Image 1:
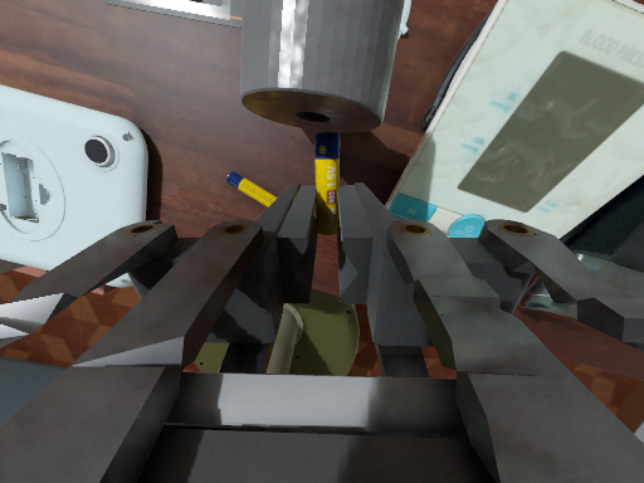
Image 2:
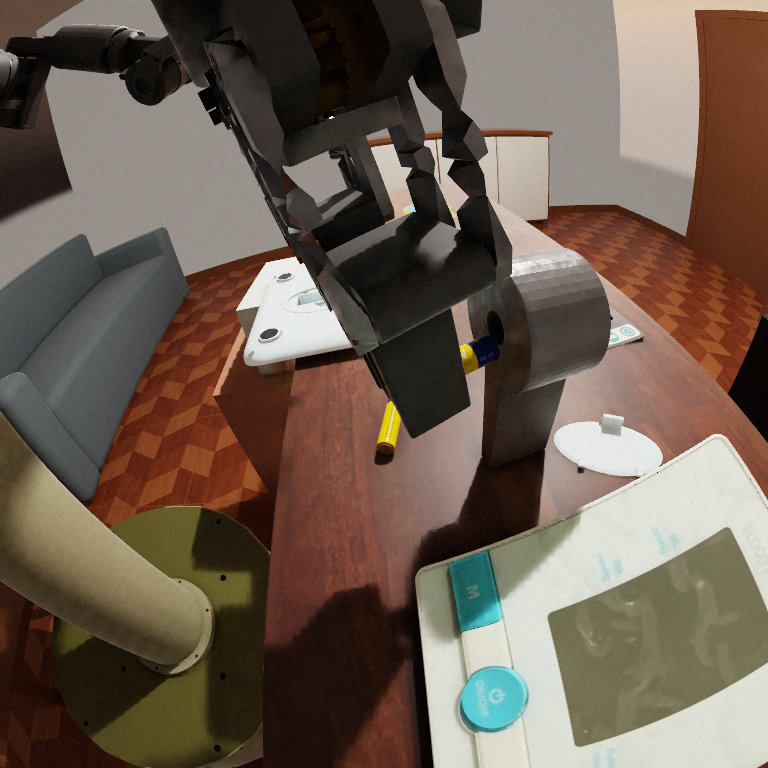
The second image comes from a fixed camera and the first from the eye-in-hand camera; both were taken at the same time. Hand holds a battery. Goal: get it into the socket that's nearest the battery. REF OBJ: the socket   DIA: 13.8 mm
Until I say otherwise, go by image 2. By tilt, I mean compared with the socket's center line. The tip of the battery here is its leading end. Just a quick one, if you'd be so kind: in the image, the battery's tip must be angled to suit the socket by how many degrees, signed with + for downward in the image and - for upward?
+10°

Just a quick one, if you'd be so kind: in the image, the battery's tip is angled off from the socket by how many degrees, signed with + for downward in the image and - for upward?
-10°

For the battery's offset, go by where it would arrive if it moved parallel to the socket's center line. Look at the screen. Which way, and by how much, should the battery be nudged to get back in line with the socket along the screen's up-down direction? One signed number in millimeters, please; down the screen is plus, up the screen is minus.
-6.4 mm

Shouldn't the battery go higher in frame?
Yes

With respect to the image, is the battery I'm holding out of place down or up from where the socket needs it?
down

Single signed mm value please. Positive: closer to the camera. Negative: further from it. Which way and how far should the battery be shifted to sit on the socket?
-2.6

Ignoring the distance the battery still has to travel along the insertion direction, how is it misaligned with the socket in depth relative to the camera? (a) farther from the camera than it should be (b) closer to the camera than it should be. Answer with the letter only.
b
